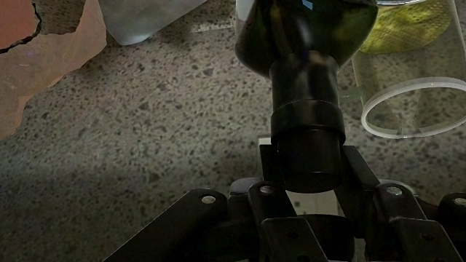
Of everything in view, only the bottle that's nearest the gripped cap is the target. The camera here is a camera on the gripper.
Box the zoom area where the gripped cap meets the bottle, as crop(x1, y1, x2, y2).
crop(250, 130, 380, 260)
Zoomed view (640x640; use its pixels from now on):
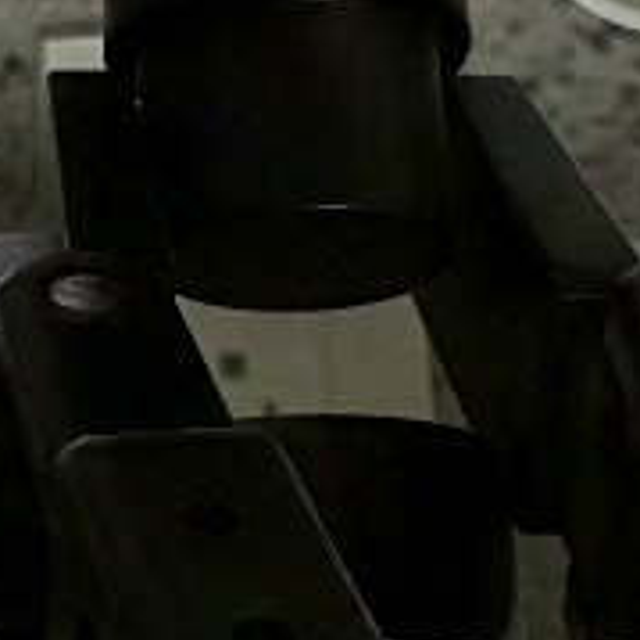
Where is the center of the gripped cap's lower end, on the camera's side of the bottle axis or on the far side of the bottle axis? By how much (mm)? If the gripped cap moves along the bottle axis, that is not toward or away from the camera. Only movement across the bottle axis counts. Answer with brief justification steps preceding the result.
Leading end at x=305, y=456, bottle at x=297, y=266
Gap along the axis ≈ 13.7 mm
Pushed straight on, it lands at x=294, y=288
Its miss has a component of 22.4 px away from the camera
Scale that way ≈ 4.12 px/mm
Offset = 22.4 / 4.12 = 5.4 mm
Final answer: Far side, 5.4 mm
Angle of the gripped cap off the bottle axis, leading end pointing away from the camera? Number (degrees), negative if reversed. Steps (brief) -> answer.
Leading end at x=305, y=456
10 mm back along its center line: x=313, y=588
If it were straight, that would be at x=313, y=587
The difference has a component of 0.8 px away from the camera
At about 2.52 px/mm, that's 0.8 / 2.52 = 0.3 mm
Its tail end leans asin(0.3 / 10) = 2° that way, so its leading end points towards the camera
Final answer: -2
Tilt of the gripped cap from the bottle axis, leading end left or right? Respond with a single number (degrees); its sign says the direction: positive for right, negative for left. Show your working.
Leading end at x=305, y=456
10 mm back along its center line: x=313, y=588
If it were straight, that would be at x=313, y=587
The difference has a component of 0.5 px right
At about 13.35 px/mm, that's 0.5 / 13.35 = 0.0 mm
Its tail end leans asin(0.0 / 10) = 0° that way
Final answer: 0
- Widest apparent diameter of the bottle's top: 317 px
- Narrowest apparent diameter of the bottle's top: 105 px
